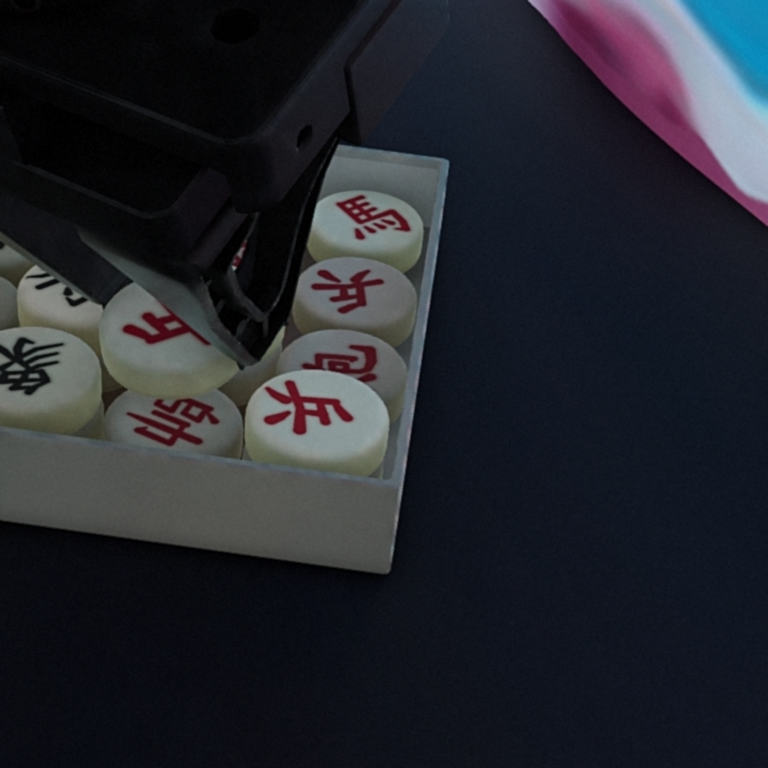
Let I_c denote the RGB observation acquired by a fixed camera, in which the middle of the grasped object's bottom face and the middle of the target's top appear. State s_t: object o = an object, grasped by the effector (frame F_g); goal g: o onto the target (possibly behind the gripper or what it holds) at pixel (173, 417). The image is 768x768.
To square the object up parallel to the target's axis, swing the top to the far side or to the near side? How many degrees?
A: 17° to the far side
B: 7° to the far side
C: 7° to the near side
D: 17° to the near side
B
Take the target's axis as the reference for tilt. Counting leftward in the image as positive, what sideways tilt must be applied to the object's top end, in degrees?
-4°
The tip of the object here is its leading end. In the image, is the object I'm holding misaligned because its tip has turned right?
Yes
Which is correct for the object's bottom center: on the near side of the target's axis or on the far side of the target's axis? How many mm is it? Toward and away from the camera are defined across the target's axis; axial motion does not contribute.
0.0 mm
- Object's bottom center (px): (175, 353)
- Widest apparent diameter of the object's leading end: 144 px
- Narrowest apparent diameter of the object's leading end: 99 px
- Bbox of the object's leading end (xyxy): [103, 305, 247, 404]
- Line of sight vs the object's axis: 46°
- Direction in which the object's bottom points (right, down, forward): [-0.02, 0.71, 0.71]
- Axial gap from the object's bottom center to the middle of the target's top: 15.5 mm
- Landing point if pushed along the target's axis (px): (174, 417)
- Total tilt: 8°
